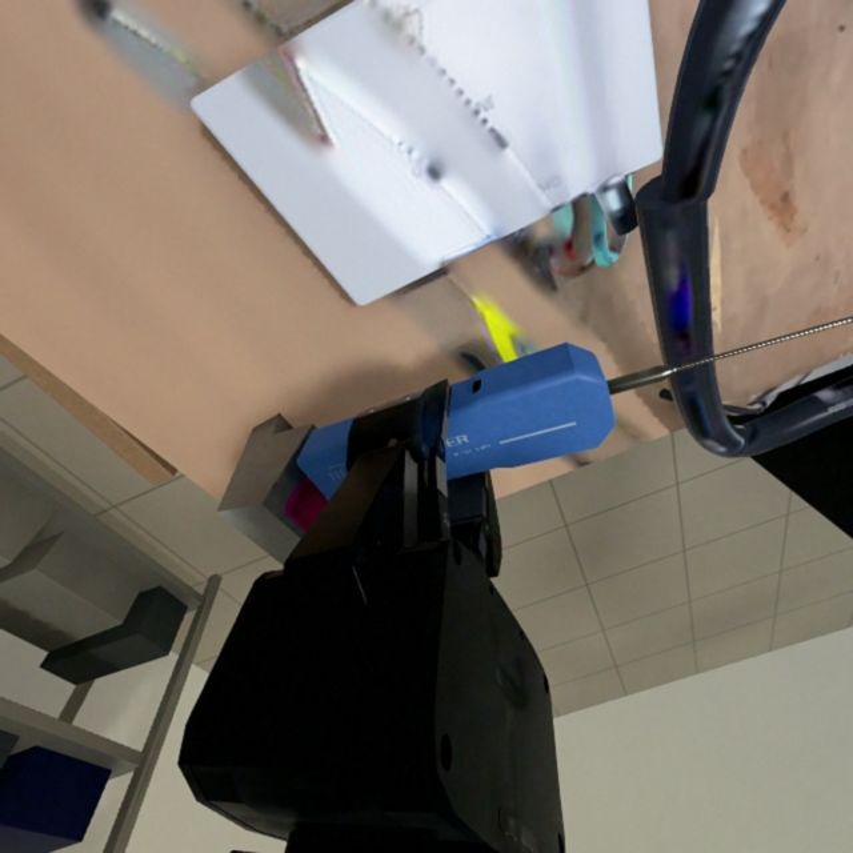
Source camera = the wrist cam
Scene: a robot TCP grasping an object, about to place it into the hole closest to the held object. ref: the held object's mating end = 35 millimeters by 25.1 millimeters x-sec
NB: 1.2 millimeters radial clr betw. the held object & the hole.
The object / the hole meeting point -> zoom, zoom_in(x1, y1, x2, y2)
zoom_in(230, 270, 610, 650)
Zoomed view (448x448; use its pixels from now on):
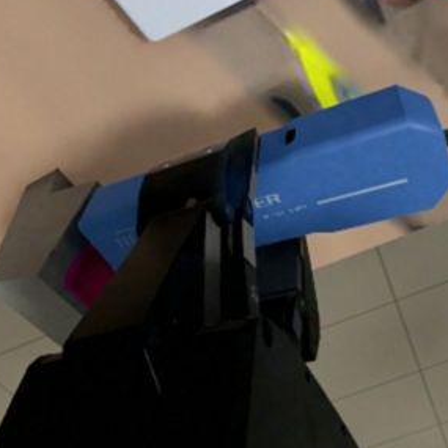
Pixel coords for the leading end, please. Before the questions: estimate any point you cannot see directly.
(107, 234)
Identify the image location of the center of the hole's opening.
(110, 283)
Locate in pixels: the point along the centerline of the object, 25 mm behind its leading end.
(156, 220)
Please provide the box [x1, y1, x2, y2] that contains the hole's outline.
[67, 231, 146, 334]
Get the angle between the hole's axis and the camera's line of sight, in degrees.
45°
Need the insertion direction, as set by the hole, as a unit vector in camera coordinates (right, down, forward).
[-0.85, 0.20, 0.49]
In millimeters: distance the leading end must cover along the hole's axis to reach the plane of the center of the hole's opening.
4.9 mm
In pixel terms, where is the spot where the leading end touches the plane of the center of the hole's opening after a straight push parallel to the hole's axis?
(99, 235)
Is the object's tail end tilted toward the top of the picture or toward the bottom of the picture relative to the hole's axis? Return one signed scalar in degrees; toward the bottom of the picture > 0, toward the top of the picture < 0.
-4
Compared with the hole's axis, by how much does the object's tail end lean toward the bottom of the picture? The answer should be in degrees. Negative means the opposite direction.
-4
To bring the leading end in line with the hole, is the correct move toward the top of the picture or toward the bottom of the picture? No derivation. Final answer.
Down
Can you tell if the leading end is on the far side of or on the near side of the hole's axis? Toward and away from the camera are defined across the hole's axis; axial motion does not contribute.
Near side
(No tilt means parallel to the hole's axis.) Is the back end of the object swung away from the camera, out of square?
Yes
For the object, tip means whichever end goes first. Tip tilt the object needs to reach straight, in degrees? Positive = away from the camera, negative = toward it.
+8°
